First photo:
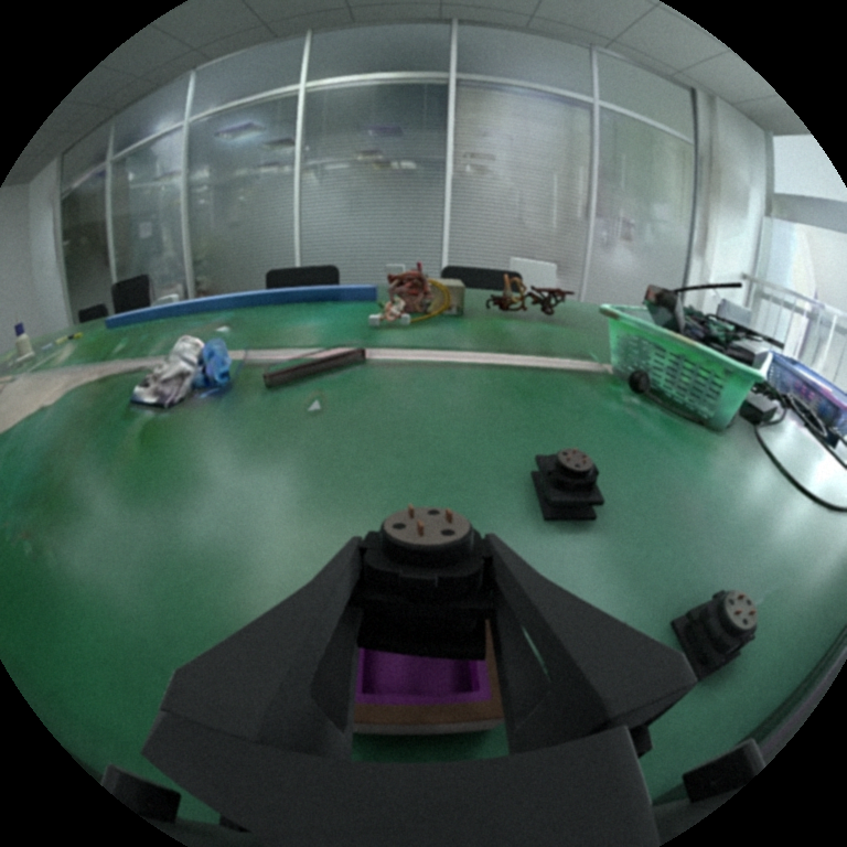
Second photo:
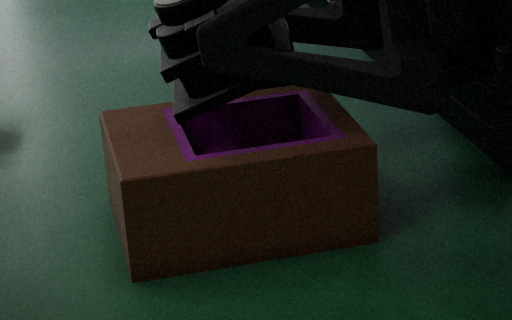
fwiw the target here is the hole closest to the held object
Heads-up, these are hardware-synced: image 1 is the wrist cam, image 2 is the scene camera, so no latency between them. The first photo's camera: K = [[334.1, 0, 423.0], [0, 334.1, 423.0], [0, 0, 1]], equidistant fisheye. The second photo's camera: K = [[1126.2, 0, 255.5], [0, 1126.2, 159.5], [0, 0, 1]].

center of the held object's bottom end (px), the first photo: (425,611)
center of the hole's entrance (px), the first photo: (416,639)
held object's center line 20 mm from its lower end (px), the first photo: (426,566)
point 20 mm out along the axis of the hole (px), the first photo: (418,617)
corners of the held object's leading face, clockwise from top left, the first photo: (383,572), (483,580), (485,661), (349,646)
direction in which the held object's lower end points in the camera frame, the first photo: [-0.01, 0.99, 0.16]
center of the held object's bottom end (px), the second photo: (235,73)
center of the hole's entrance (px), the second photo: (250,122)
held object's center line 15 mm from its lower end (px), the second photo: (216,36)
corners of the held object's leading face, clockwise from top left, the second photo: (177,75), (288,25), (300,71), (178,125)
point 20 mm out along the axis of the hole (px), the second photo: (246,68)
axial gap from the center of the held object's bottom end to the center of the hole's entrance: 17.7 mm
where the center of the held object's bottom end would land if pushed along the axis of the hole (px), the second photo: (238,121)
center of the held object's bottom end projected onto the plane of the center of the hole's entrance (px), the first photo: (423,631)
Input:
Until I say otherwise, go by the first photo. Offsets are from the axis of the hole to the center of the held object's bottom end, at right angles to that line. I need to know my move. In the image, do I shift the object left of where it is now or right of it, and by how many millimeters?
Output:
Left of it, 2.4 mm
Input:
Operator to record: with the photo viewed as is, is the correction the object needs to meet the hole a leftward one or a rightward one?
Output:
Leftward
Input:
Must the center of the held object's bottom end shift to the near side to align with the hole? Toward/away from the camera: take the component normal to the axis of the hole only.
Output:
yes
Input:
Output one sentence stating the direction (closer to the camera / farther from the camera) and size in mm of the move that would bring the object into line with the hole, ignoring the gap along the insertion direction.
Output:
Move it 3.7 mm closer to the camera.
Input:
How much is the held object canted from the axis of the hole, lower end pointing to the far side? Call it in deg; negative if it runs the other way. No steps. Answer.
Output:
-22
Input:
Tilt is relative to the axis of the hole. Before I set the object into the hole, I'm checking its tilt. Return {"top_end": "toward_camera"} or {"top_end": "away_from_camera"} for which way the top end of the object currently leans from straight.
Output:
{"top_end": "away_from_camera"}
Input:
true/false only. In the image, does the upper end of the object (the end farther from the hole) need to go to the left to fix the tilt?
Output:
false
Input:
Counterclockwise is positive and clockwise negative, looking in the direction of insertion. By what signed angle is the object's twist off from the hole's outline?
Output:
-10°
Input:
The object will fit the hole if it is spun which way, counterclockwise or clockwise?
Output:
counterclockwise
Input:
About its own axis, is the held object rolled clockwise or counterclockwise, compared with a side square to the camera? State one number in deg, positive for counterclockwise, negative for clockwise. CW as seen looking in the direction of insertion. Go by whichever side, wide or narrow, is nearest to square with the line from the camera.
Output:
-7
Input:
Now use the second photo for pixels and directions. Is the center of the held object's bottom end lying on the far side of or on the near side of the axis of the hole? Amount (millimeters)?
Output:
2.0 mm to the far side
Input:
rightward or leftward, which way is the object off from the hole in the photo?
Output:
leftward
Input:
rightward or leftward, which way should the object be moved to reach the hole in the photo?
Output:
rightward
